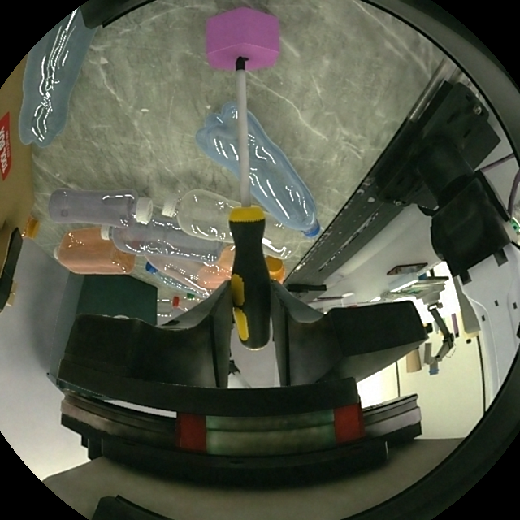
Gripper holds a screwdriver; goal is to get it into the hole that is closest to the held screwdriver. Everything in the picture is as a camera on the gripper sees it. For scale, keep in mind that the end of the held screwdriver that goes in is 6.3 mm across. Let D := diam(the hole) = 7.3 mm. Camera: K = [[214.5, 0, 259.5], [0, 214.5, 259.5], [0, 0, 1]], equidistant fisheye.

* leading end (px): (240, 56)
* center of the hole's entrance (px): (242, 59)
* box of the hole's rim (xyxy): [237, 57, 248, 61]
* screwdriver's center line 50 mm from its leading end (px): (242, 126)
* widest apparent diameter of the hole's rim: 11 px
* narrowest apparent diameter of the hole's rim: 4 px
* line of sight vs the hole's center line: 66.1°
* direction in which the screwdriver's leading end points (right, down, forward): [-0.04, -0.93, -0.37]
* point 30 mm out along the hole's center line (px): (243, 99)

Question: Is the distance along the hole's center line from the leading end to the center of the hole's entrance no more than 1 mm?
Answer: yes
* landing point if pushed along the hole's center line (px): (240, 56)
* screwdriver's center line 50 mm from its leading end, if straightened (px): (241, 128)
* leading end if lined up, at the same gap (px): (242, 60)

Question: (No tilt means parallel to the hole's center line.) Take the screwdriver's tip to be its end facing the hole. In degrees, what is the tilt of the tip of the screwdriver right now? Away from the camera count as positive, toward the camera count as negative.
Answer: +8.2°

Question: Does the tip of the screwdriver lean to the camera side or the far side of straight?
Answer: It leans to the far side, by 8.2°.

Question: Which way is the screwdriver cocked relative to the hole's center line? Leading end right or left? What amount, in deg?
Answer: left, 0.5°

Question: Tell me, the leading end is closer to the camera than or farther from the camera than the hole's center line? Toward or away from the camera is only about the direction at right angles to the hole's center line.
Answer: closer
